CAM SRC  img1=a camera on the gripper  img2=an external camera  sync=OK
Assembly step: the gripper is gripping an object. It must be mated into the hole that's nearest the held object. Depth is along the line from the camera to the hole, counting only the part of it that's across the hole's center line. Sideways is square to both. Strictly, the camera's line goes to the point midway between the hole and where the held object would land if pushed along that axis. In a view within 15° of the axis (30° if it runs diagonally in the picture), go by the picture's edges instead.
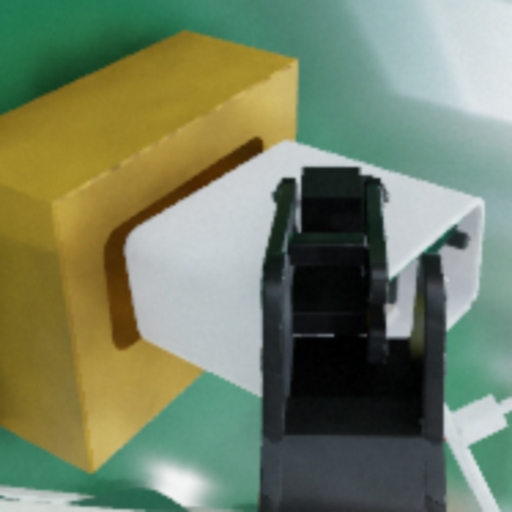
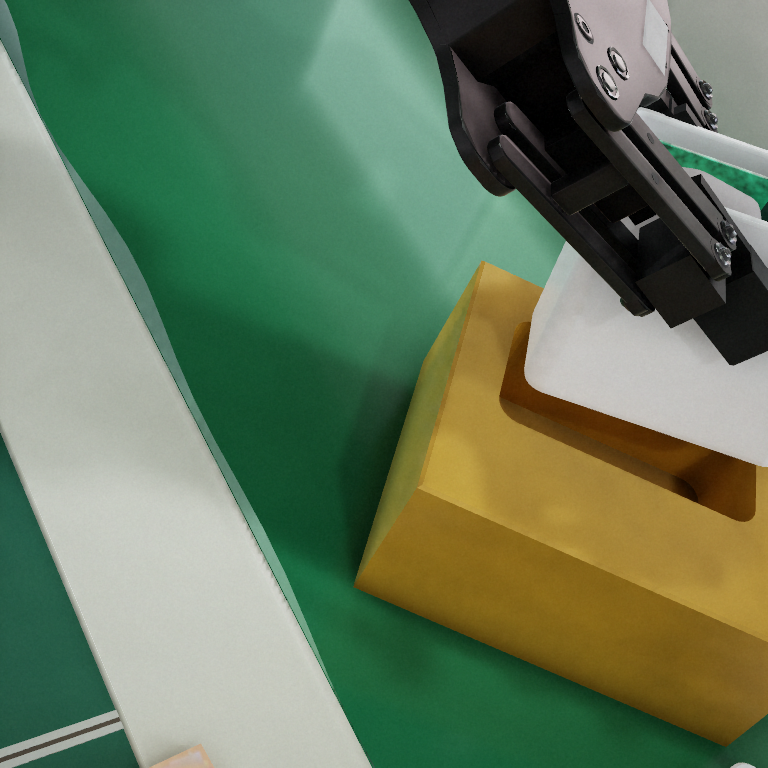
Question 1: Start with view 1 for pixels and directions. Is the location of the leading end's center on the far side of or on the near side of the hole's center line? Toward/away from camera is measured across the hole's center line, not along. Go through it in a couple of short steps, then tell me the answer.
View 1: leading end at (217, 234), hole at (193, 238)
View 2: leading end at (651, 388), hole at (633, 418)
Let g be the gap along the axis, d the offset away from view 1's camera, and s the offset downward in view 1
s ≈ -3.0 mm
In view 1 it looks 5.0 mm out along the axis: 0.85 g + 0.53 d = 5.0
In view 2 it looks -1.1 mm across the axis (right is positive): 0.95 d - 0.3 s = -1.1
Solving: g = 7.2 mm, d = -2.1 mm
Final answer: near side
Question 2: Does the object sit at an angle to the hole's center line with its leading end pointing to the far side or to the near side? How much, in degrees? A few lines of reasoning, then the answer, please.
If it were straight, the object would be seen about 59° from end-on
It's seen about 53° from end-on
Its back end leans 59 - 53 = 6° to the near side, so its leading end points to the far side
Final answer: 6° to the far side
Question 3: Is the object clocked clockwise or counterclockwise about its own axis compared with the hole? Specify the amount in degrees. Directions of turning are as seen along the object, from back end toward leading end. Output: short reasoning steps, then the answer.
Across its leading end, its midline runs from (211, 179) to (223, 285)
Matched to the hole, that would run from (213, 178) to (222, 285)
So it's rolled about 1° counterclockwise
Final answer: 1° counterclockwise
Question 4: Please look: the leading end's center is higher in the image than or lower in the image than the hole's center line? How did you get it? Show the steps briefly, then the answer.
Leading end at (217, 234), hole at (193, 238)
Gap along the axis ≈ 7.2 mm
Pushed straight in, it lands at (193, 225)
Its miss has a component of 12.2 px toward the top of the picture
Scale that way ≈ 4.06 px/mm
Offset = 12.2 / 4.06 = 3.0 mm
Final answer: higher
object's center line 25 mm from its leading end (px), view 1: (299, 266)
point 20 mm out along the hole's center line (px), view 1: (261, 263)
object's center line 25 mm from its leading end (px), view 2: (699, 304)
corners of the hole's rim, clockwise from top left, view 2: (518, 314), (756, 423), (755, 529), (495, 412)
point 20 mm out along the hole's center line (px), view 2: (678, 361)
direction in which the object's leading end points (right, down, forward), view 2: [-0.27, 0.71, 0.65]
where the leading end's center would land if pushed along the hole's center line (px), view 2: (635, 408)
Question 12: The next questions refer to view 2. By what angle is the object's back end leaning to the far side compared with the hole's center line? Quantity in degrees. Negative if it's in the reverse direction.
1
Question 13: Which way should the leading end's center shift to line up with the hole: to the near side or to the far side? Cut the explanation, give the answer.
near side
